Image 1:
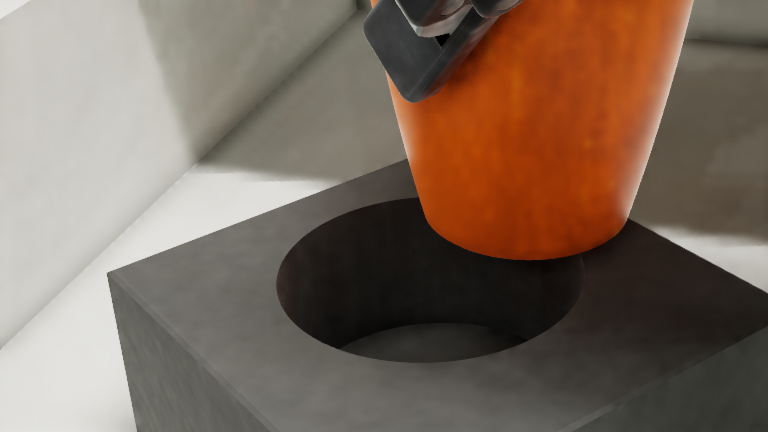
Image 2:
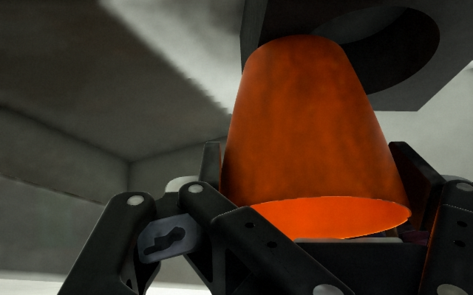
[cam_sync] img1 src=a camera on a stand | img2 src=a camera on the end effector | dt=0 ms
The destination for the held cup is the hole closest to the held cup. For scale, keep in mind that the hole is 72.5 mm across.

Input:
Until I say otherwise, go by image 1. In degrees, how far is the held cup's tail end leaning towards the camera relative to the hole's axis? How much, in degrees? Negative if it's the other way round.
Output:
-0.5

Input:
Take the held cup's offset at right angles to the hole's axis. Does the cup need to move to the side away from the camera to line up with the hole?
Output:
No

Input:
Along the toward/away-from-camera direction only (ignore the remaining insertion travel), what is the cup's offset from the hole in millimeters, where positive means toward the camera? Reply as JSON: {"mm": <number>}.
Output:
{"mm": -23.6}

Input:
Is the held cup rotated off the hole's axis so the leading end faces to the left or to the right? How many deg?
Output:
1.6° left

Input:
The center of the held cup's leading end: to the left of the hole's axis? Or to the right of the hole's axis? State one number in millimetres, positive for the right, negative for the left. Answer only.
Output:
23.5

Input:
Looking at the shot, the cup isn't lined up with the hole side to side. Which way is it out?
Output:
Right
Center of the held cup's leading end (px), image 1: (525, 209)
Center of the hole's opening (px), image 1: (429, 271)
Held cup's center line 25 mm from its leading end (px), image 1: (527, 118)
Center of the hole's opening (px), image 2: (360, 60)
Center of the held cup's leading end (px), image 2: (294, 67)
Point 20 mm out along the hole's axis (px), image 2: (367, 94)
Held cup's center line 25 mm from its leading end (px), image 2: (298, 110)
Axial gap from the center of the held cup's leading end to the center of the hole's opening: 2.5 mm
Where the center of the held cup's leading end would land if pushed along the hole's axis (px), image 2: (293, 63)
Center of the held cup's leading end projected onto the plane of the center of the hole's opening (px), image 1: (525, 218)

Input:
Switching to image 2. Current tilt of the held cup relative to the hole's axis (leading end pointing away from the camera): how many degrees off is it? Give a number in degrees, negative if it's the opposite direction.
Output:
1.2
